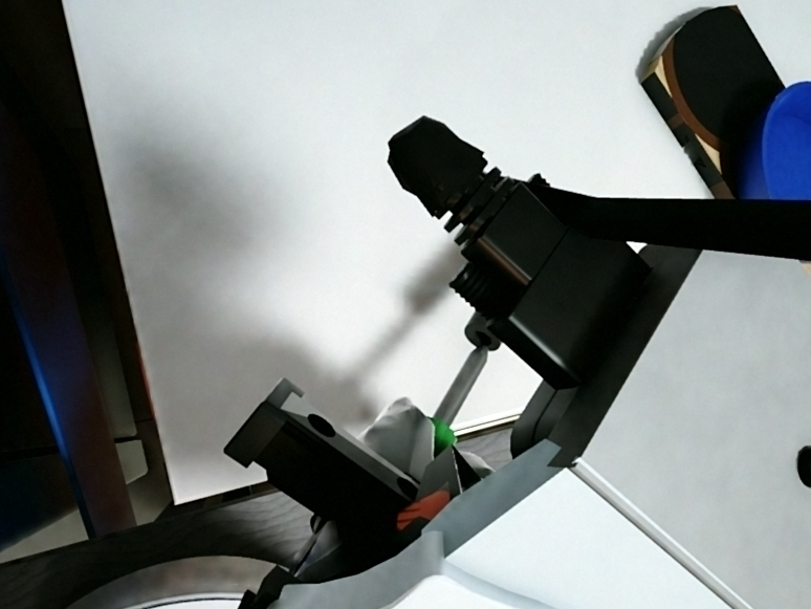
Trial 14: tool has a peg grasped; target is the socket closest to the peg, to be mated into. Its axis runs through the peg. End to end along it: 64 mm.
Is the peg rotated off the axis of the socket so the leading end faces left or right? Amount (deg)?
Right, 1°

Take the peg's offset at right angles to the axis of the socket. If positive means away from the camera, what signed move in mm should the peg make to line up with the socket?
-1.8 mm

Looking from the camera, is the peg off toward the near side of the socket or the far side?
Far side

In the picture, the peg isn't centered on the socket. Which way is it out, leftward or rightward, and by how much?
Rightward, 2.5 mm

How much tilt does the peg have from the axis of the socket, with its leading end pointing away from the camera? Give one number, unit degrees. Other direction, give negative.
0

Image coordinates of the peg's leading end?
(484, 347)

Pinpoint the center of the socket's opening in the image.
(481, 338)

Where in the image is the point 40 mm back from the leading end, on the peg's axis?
(435, 431)

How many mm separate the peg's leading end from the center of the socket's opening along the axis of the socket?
1.8 mm

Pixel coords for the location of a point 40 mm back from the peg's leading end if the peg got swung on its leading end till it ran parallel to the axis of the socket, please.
(436, 432)

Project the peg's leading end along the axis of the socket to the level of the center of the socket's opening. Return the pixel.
(486, 343)
